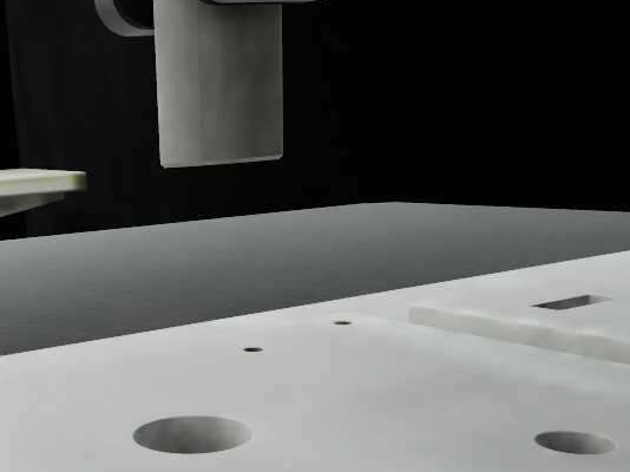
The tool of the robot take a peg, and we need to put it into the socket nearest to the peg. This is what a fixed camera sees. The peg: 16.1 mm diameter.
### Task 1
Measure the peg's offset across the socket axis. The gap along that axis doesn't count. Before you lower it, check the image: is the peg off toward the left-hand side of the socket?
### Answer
No
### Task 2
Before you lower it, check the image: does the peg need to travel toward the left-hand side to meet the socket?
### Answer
Yes
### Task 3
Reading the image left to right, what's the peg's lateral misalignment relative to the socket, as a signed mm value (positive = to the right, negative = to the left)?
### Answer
+5.2 mm
